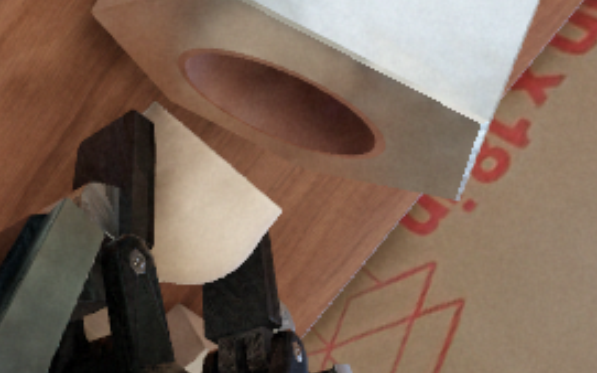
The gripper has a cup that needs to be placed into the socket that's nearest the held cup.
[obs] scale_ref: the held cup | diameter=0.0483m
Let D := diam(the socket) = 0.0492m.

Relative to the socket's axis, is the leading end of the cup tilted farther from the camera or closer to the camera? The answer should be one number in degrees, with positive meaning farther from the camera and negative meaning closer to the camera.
-10
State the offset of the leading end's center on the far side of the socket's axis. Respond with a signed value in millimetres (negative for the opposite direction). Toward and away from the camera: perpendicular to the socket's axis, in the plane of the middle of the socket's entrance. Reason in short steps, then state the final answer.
Leading end at [218, 154], socket at [275, 108]
Gap along the axis ≈ 13.1 mm
Pushed straight in, it lands at [238, 113]
Its miss has a component of 20.0 px farther from the camera
Scale that way ≈ 1.08 px/mm
Offset = 20.0 / 1.08 = 18.5 mm
Final answer: 18.5
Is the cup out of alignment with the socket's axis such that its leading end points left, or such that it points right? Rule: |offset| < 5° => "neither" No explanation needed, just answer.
right
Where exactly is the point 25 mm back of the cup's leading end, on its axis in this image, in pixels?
[159, 222]
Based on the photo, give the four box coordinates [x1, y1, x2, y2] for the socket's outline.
[185, 53, 375, 155]
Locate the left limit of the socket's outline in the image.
[185, 66]
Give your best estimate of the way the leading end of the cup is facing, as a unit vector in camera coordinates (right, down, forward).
[0.65, -0.76, -0.05]
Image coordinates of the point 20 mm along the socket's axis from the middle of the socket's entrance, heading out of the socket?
[240, 181]
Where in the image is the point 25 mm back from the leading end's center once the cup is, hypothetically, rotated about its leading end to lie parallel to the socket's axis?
[178, 236]
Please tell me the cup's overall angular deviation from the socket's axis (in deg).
18°
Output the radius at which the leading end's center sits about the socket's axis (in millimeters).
20.3 mm
